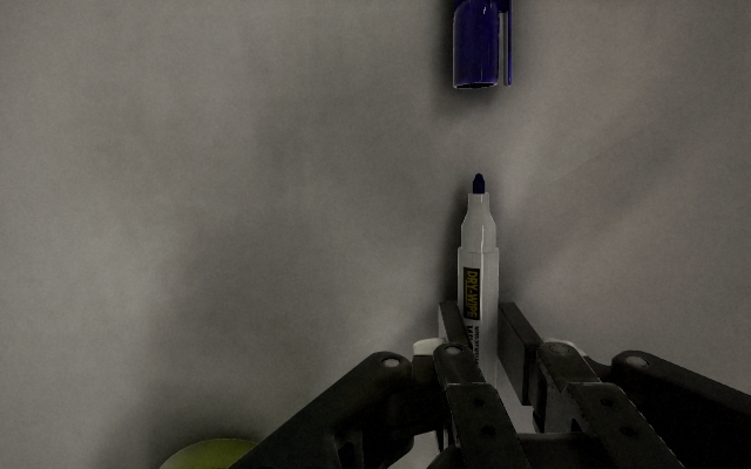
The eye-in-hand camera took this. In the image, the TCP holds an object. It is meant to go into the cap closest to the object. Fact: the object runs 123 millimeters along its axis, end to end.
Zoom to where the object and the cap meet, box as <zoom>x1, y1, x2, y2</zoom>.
<zoom>370, 50, 570, 250</zoom>
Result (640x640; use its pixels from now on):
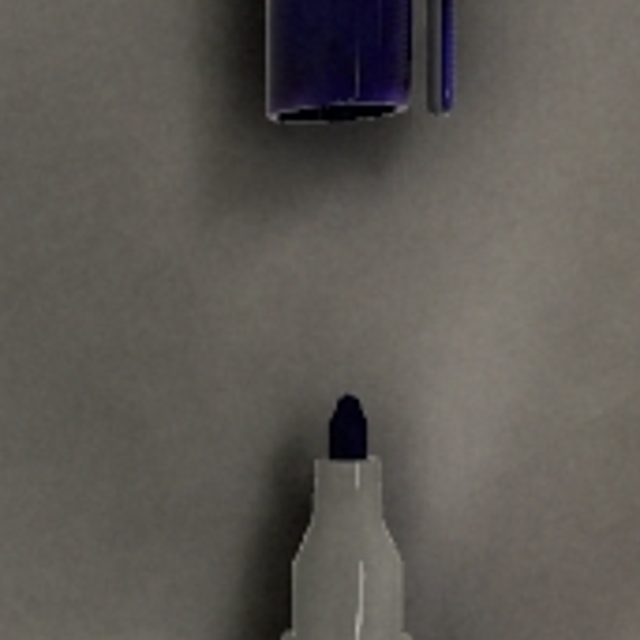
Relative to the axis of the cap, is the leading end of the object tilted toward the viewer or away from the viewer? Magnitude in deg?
1 degree away
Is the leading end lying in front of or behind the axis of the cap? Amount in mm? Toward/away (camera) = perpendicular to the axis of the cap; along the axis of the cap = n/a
Can't tell exactly from this view: probably between 3.0 mm in front and 10.0 mm behind. A closer look or another angle would help.
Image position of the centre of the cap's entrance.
(336,112)
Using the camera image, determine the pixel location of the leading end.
(348,393)
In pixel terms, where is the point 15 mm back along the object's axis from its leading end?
(347,523)
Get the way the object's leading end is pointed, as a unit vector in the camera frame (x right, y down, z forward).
[-0.04, -0.98, -0.19]
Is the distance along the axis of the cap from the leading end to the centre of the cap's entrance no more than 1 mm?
no
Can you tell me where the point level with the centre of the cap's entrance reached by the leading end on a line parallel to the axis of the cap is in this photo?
(353,110)
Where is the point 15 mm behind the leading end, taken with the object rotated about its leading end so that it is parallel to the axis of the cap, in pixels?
(345,523)
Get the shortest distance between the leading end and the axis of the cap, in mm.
1.9
